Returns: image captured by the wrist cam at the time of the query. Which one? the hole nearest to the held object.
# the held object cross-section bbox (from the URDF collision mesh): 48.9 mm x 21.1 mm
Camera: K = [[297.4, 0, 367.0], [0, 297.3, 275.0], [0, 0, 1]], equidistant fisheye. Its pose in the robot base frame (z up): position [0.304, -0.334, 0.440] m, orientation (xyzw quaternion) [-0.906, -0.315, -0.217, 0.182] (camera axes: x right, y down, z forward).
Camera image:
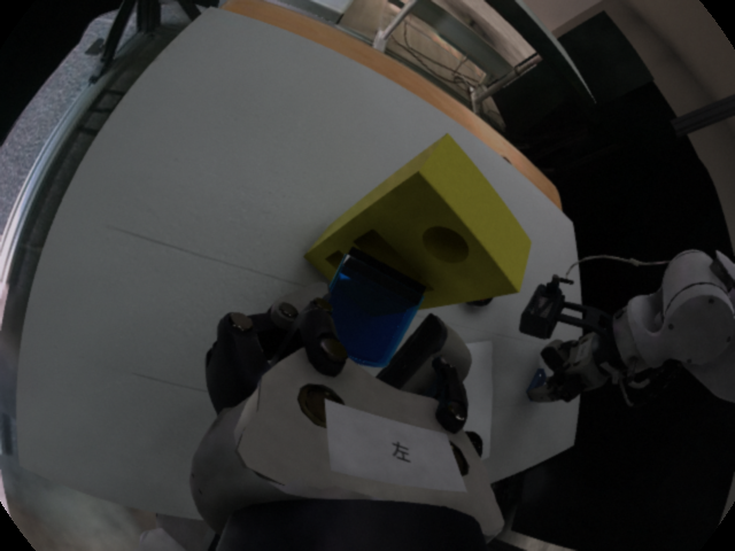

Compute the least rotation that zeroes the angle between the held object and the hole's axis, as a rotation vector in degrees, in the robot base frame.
[-9, 0, -9]

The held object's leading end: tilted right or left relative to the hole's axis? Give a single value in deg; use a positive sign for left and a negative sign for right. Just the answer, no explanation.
5

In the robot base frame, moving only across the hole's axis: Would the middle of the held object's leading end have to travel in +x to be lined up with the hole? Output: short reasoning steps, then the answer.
Move right ≈ 2.0 mm, along [0.93, 0.00, 0.37]
Move away from the camera ≈ 3.0 mm, along [0.37, 0.00, -0.93]
x: 2.0 × 0.93 + 3.0 × 0.37 = 3.0 mm
Answer: Yes

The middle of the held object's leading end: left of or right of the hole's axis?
Left

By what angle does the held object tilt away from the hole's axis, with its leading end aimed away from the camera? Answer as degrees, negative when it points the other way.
-12

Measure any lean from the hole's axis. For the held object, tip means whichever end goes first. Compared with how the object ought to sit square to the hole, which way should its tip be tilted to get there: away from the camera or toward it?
Away from the camera

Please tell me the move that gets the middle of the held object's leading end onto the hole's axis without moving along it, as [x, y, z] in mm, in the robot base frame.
[3.0, 0.0, -2.1]

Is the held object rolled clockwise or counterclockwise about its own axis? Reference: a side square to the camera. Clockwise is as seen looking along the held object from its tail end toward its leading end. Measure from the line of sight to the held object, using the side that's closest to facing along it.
Clockwise

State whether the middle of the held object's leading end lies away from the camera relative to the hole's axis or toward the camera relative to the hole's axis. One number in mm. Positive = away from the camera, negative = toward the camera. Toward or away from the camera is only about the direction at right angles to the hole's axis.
-3.0

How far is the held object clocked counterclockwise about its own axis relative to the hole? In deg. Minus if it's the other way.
18

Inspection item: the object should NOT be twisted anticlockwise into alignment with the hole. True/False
True

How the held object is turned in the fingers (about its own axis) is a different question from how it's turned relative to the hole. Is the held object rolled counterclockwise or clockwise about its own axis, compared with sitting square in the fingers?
Counterclockwise

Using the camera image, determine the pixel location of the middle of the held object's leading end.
x=386, y=269

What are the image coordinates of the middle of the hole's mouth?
x=393, y=265

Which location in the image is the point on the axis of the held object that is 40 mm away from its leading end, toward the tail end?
x=354, y=332

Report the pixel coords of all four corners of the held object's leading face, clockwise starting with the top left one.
x=352, y=245, x=427, y=285, x=416, y=291, x=349, y=254

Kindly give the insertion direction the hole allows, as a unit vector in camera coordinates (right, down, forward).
[0.49, -0.74, 0.47]

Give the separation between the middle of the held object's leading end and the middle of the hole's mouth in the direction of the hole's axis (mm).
6.7 mm

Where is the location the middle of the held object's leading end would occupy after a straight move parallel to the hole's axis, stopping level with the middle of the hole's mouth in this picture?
x=392, y=261

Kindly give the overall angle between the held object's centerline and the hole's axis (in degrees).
13°
